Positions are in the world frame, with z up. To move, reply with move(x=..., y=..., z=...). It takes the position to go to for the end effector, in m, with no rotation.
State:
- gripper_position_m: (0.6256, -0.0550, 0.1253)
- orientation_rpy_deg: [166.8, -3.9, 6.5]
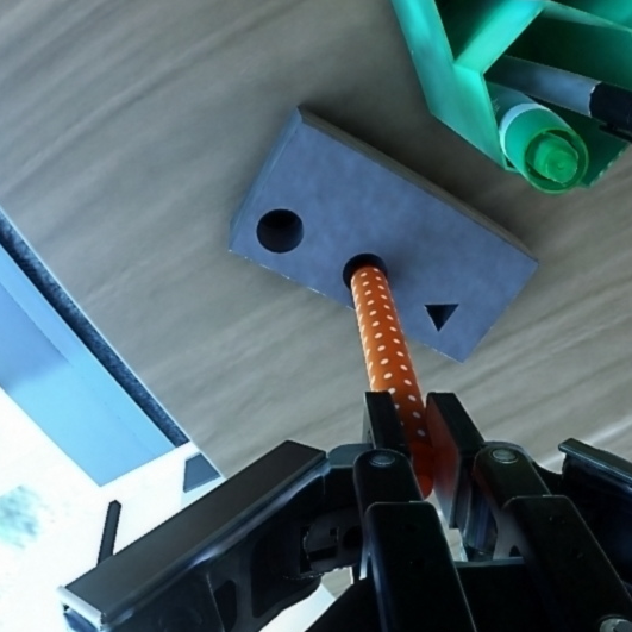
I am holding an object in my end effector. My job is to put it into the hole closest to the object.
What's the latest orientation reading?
[166.8, -3.9, 6.5]
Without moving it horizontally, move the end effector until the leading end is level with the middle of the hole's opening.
move(x=0.6256, y=-0.0550, z=0.1243)
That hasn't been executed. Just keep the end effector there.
move(x=0.6256, y=-0.0550, z=0.1253)
